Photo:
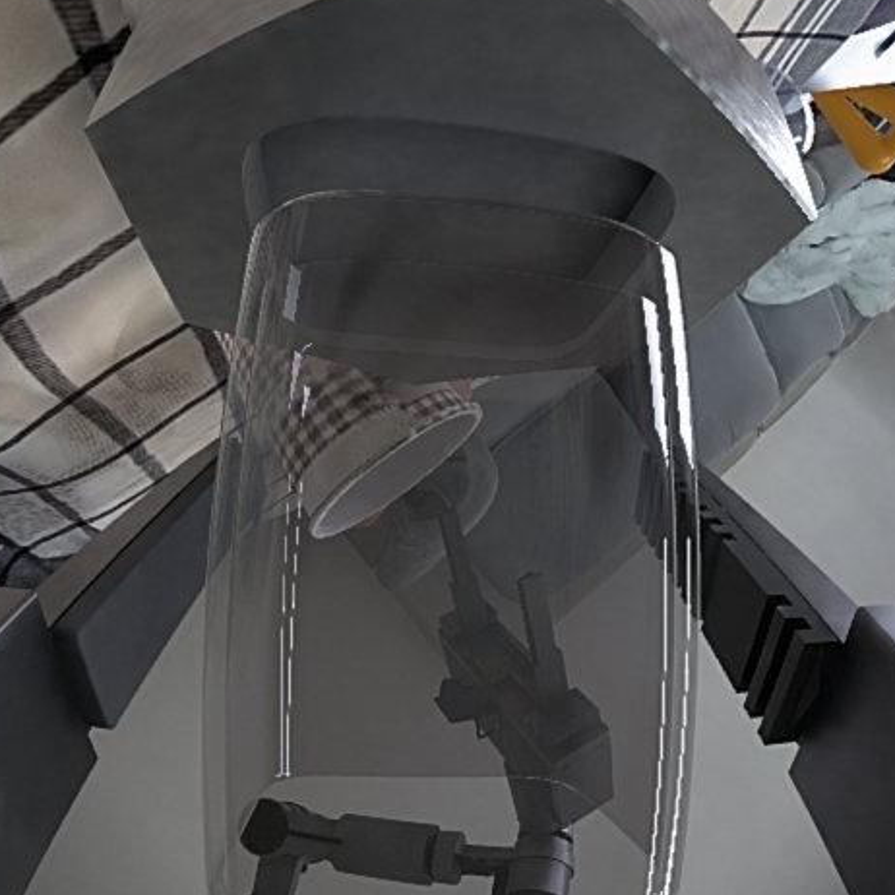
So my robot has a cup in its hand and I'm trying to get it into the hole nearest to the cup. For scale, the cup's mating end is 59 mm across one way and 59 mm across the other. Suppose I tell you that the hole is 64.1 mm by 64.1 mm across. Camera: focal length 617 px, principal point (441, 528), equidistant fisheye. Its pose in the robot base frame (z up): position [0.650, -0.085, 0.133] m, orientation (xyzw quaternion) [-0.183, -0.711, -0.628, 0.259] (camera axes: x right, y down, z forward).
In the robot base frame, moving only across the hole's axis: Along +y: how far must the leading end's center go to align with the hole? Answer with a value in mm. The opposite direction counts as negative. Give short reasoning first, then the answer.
Move right ≈ -1.4 mm, along [-0.78, -0.05, 0.63]
Move to the far side ≈ 1.6 mm, along [-0.04, 1.00, 0.03]
y: -1.4 × -0.05 + 1.6 × 1.0 = 1.7 mm
So: 1.7

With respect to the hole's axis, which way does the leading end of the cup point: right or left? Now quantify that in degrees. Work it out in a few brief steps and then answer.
Leading end at (452, 294)
50 mm back along its center line: (442, 614)
If it were straight, that would be at (440, 614)
The difference has a component of 2.1 px right
At about 6.99 px/mm, that's 2.1 / 6.99 = 0.3 mm
Its back end leans asin(0.3 / 50) = 0° that way
So: 0°

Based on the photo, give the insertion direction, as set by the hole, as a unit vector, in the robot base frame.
[-0.63, 0.00, -0.78]

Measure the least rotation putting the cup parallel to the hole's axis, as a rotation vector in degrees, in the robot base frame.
[3, 1, -2]

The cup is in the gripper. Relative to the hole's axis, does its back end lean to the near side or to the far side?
Far side

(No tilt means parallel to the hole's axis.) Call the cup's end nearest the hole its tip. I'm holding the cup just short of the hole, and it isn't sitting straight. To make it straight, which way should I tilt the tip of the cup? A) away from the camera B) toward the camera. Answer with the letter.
A

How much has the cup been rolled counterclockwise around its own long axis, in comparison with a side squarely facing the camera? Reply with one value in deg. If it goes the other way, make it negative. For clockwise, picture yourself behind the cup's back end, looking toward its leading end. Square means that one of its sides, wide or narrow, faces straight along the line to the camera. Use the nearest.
-7

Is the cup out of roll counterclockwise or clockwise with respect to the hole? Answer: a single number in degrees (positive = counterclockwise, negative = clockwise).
1

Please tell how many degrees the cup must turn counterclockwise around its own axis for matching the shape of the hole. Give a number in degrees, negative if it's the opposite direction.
-1

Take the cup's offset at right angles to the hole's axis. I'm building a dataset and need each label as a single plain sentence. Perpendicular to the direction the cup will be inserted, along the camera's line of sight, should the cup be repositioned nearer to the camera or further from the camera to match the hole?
It should be repositioned further from the camera.

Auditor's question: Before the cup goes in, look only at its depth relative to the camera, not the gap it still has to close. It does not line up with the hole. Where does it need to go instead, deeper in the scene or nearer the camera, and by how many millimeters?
Deeper in the scene, 1.6 mm
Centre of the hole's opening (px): (445, 258)
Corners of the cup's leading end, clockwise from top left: (246, 182), (697, 231), (568, 367), (295, 348)
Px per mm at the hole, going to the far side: 3.2
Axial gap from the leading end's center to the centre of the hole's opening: 8.0 mm
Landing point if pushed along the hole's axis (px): (454, 254)
